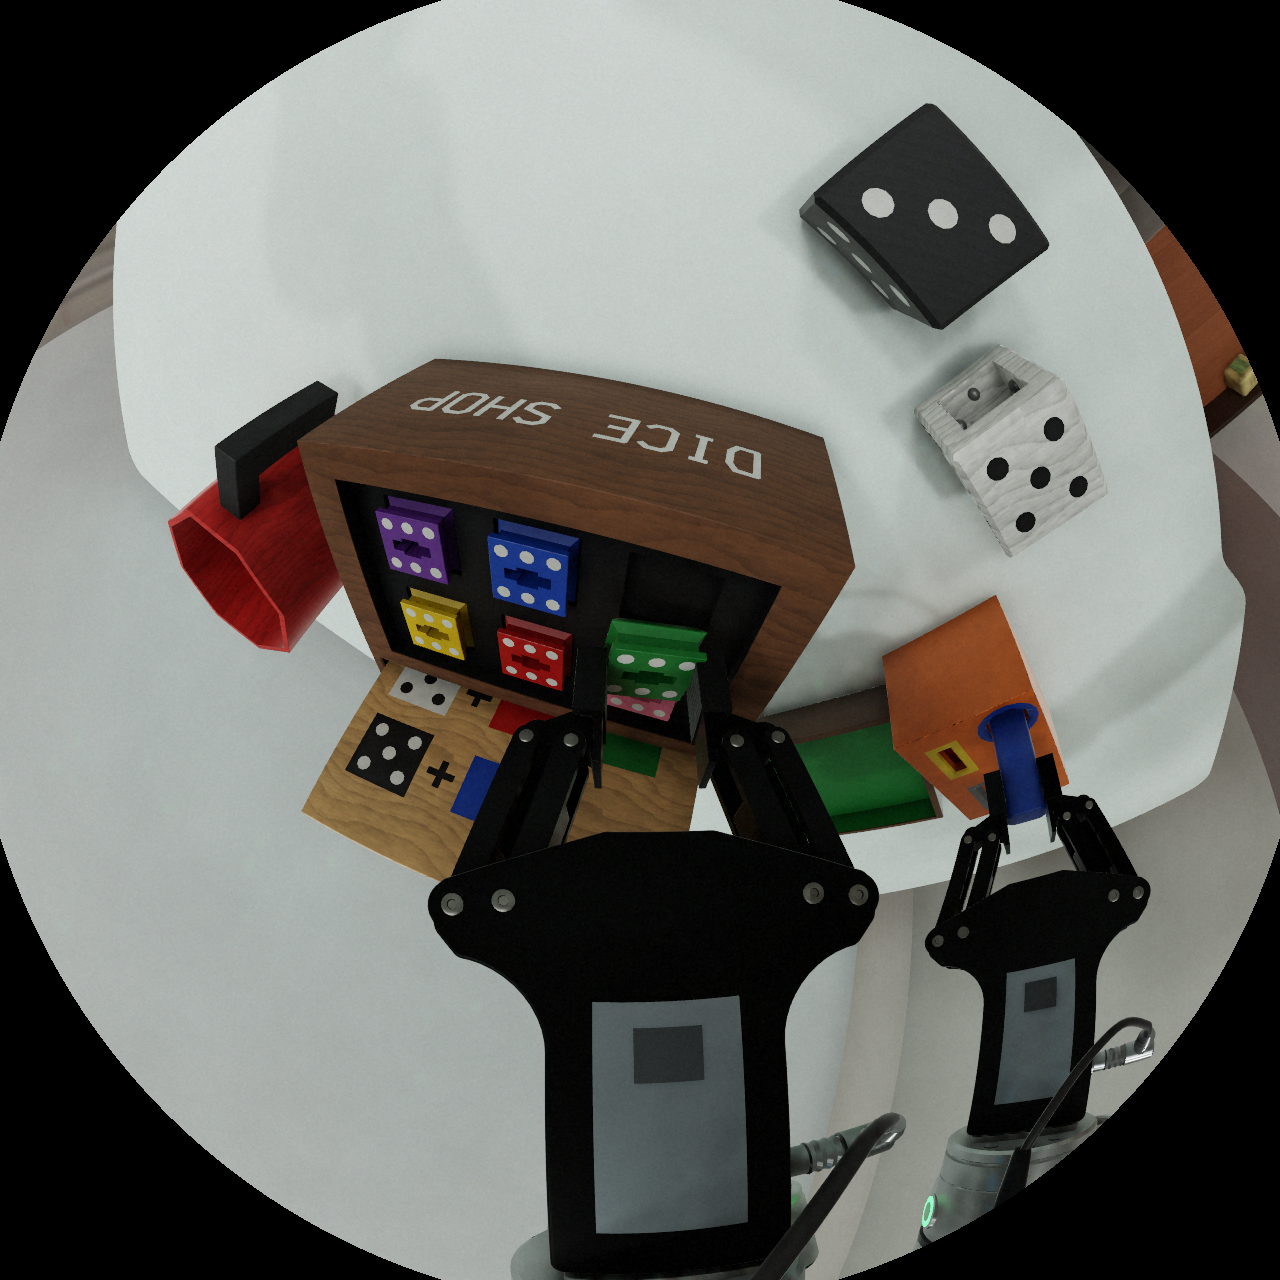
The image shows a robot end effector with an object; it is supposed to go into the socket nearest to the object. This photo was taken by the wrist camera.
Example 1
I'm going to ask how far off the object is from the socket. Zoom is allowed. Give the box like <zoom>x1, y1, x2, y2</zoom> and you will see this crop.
<zoom>570, 470, 790, 690</zoom>
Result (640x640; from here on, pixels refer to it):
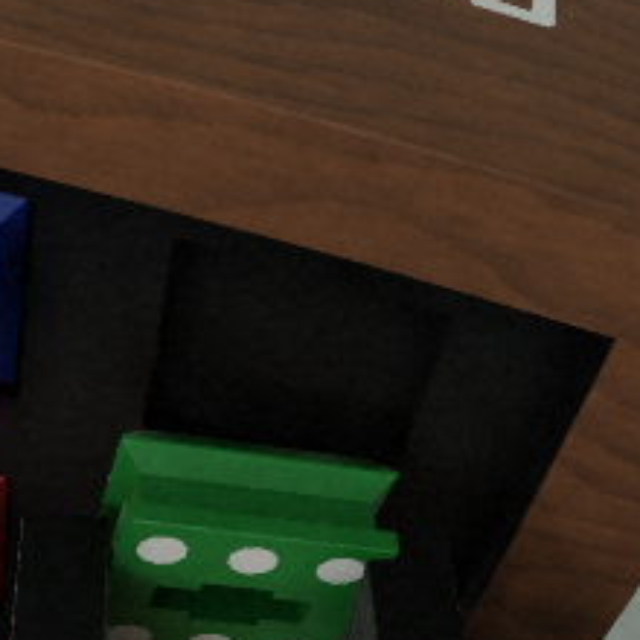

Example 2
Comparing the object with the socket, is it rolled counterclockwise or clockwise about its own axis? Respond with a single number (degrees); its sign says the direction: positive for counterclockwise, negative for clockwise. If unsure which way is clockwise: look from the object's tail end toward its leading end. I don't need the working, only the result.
-5

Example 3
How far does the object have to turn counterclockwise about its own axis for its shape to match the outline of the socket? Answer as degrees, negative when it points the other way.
5

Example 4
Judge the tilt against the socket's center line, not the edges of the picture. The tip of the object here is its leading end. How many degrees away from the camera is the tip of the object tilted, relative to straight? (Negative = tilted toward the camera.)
-6°

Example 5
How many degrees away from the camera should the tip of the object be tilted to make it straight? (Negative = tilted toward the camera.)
6°

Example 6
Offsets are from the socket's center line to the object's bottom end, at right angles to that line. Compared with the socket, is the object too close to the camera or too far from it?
Too far

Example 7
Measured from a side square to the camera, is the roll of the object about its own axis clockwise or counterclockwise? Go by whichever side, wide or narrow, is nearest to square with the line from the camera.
Clockwise

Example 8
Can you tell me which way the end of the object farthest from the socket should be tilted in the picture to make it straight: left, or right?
Left

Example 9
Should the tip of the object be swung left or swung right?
It should be swung right.
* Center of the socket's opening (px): (286, 377)
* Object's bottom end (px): (229, 508)
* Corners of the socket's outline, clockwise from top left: (173, 235), (457, 314), (384, 501), (137, 432)
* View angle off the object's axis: 57°
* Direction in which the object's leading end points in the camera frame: [0.00, -0.83, 0.56]
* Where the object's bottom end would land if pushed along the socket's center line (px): (255, 415)
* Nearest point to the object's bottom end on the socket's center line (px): (261, 471)
